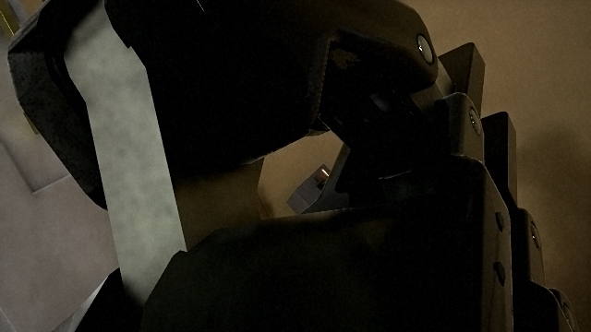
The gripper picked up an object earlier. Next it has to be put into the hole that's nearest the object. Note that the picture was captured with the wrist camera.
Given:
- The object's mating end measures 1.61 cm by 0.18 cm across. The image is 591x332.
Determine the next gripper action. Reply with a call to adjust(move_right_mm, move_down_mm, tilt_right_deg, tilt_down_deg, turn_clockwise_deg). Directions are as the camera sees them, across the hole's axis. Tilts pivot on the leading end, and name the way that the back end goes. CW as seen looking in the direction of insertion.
adjust(4.7, 3.6, 0, -2, 1)

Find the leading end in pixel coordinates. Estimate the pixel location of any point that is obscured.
(322, 187)

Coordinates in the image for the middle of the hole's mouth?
(330, 194)

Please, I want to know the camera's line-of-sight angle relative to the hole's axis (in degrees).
14

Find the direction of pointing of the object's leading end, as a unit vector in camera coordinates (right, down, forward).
[-0.12, 0.18, 0.98]

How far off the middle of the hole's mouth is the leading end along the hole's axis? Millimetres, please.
Hard to tell when looking along the axis: about 0 to 10 mm. A side view would settle it.

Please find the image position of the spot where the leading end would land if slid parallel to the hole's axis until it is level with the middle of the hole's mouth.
(322, 187)

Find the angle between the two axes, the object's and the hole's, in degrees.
2
